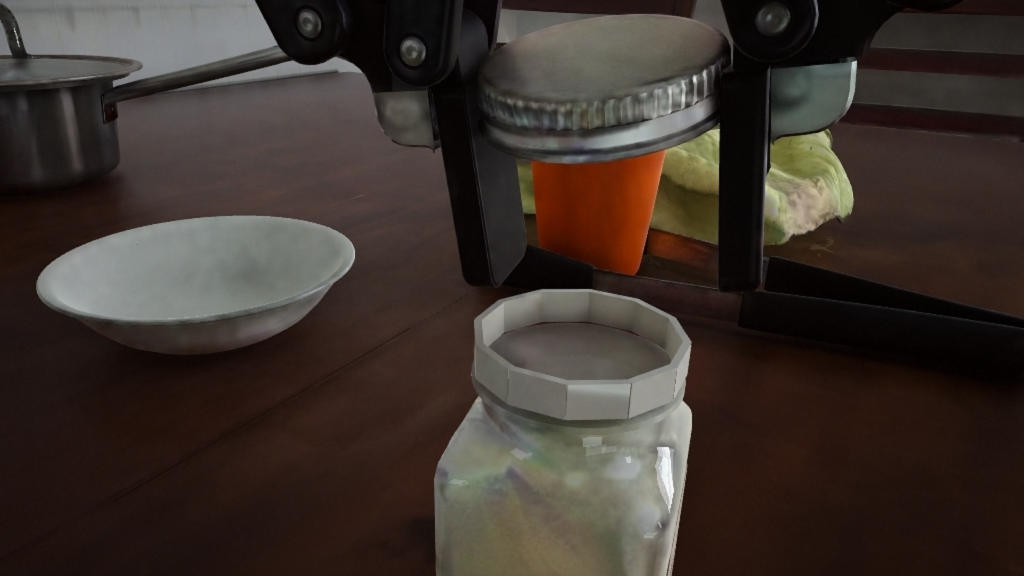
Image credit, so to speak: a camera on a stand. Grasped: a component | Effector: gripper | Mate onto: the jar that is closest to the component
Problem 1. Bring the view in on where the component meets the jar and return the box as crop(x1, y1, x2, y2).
crop(370, 0, 860, 490)
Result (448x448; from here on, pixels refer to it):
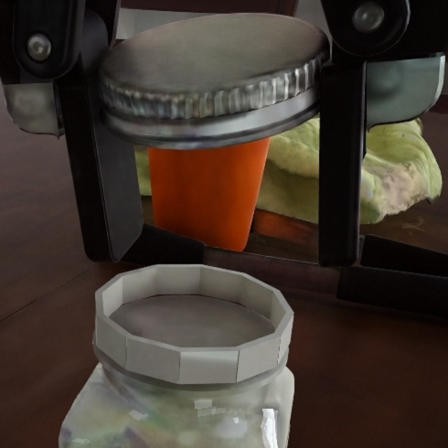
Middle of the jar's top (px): [192, 301]
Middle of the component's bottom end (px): [213, 98]
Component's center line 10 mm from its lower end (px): [208, 47]
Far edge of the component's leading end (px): [211, 59]
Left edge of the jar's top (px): [95, 294]
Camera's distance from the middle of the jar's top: 13.1 cm
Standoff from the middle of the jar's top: 37 mm
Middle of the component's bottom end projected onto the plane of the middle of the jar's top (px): [201, 272]
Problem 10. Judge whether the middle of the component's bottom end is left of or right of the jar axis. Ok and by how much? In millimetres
Right, 1 mm
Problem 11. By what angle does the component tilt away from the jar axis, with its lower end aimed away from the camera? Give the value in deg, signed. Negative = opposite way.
14
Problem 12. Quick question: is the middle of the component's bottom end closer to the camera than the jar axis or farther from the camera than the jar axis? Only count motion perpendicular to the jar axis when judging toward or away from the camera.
Farther
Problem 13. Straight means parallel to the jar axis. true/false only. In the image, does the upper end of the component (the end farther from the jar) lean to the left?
true
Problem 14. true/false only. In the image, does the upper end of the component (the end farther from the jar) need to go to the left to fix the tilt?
false
